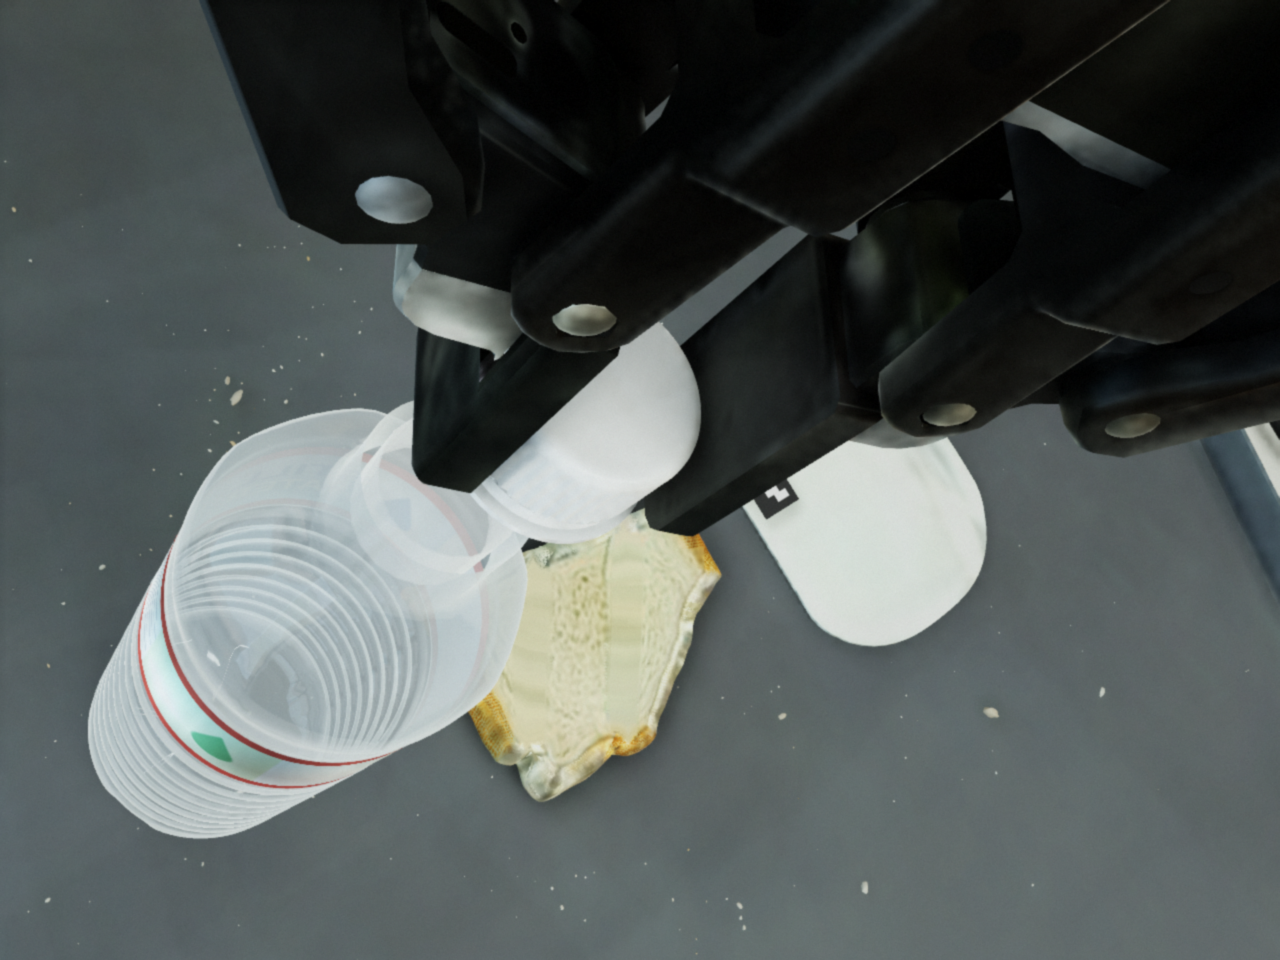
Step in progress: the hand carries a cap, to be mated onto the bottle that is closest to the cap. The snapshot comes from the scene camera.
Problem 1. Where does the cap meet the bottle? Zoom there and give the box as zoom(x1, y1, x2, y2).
zoom(280, 260, 700, 680)
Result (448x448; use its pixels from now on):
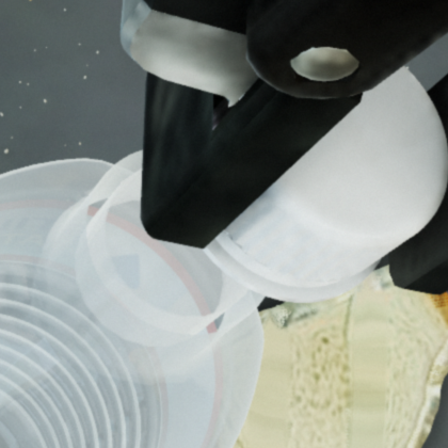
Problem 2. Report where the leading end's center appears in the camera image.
[283, 191]
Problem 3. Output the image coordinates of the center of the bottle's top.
[185, 238]
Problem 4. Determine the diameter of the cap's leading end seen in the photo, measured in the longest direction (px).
238 px
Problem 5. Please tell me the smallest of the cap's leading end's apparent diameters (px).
192 px
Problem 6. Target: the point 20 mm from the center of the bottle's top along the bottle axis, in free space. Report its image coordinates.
[243, 180]
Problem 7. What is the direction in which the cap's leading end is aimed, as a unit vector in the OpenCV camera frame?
[-0.50, 0.36, 0.79]
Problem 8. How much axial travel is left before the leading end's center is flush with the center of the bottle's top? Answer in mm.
27.8 mm
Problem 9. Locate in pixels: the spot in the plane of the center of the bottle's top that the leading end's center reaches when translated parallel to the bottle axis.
[196, 270]
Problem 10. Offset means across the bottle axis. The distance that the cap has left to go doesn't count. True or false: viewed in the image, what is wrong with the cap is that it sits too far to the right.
True
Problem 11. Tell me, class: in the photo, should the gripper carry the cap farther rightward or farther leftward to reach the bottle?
It should carry it farther leftward.
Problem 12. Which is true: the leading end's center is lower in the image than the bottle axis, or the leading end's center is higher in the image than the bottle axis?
Lower
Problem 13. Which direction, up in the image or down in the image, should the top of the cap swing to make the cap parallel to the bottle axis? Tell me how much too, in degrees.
Down, 1°
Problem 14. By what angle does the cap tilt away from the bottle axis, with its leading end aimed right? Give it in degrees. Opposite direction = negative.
-1
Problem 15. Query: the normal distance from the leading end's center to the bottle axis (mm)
4.7 mm
